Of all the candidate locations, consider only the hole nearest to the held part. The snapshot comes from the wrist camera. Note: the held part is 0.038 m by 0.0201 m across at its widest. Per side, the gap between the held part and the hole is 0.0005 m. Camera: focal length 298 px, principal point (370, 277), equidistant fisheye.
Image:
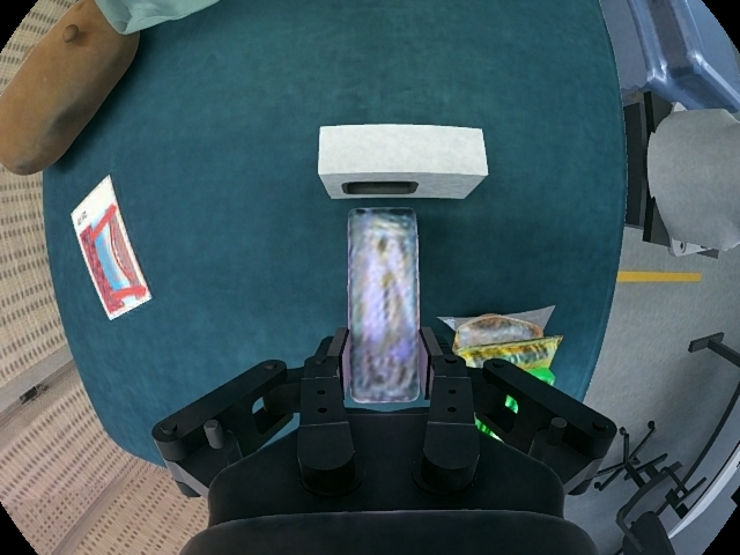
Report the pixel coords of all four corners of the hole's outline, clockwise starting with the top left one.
(344, 182), (415, 182), (410, 193), (348, 194)
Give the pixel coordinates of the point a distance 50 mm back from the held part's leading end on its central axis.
(383, 298)
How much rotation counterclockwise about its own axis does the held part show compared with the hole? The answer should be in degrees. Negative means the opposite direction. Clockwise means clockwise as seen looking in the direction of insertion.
2
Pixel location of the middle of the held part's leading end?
(381, 211)
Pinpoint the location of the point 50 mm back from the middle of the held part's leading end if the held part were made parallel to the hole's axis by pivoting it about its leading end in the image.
(382, 299)
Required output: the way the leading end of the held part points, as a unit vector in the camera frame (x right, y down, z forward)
[-0.01, -0.98, 0.22]
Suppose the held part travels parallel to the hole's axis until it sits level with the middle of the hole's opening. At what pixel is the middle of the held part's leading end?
(381, 187)
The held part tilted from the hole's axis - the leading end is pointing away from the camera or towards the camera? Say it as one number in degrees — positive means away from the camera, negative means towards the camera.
11
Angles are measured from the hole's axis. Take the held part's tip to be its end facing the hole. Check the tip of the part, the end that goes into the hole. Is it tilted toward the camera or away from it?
Away from it
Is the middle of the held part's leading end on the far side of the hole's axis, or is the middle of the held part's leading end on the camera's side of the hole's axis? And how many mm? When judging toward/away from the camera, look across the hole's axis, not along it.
Camera's side, 0.3 mm
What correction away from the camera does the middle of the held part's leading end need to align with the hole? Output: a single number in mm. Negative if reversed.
0.3
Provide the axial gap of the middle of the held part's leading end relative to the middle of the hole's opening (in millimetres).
14.7 mm
